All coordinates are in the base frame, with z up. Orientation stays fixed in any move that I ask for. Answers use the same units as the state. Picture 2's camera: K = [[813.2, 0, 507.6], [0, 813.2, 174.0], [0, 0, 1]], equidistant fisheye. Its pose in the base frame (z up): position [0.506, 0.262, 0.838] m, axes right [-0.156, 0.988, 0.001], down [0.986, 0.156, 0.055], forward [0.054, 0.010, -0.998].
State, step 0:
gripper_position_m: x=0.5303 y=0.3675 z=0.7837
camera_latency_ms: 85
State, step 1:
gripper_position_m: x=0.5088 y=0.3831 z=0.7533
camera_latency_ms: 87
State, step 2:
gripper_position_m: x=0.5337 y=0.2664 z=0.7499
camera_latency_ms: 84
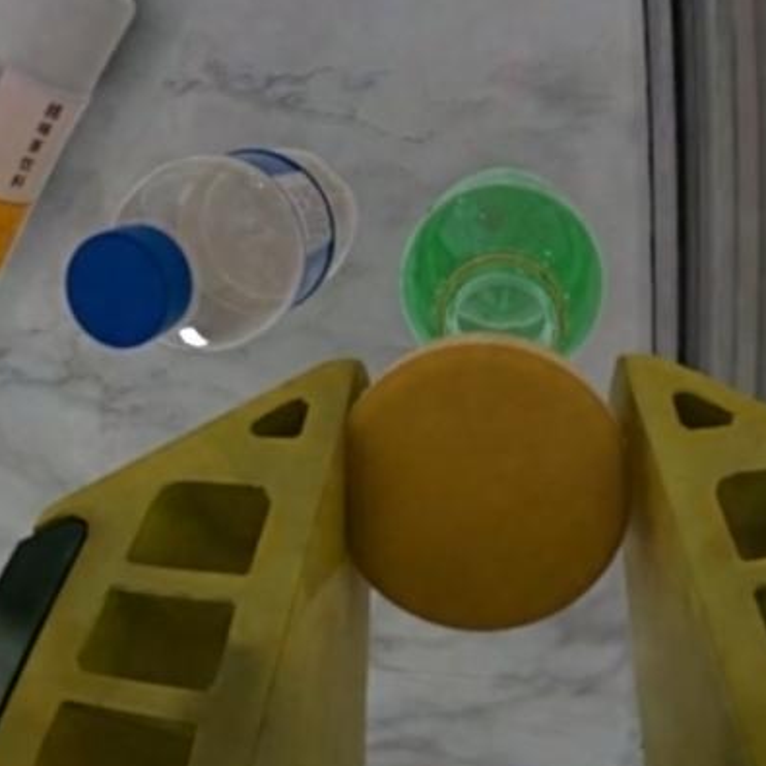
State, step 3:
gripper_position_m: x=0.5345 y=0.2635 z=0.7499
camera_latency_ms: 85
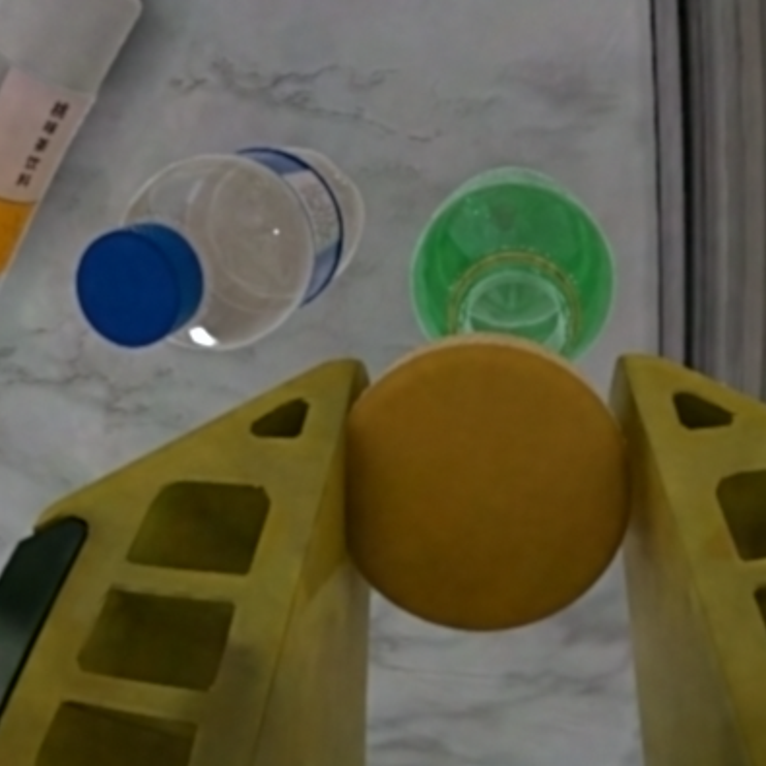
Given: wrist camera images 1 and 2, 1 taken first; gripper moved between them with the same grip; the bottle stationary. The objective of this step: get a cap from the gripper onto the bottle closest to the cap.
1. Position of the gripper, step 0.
x=0.5303 y=0.3675 z=0.7837

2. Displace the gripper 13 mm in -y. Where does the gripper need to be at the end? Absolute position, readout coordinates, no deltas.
x=0.5345 y=0.2505 z=0.7499

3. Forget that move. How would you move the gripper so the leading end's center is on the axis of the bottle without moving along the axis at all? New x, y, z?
x=0.5407 y=0.2688 z=0.7499
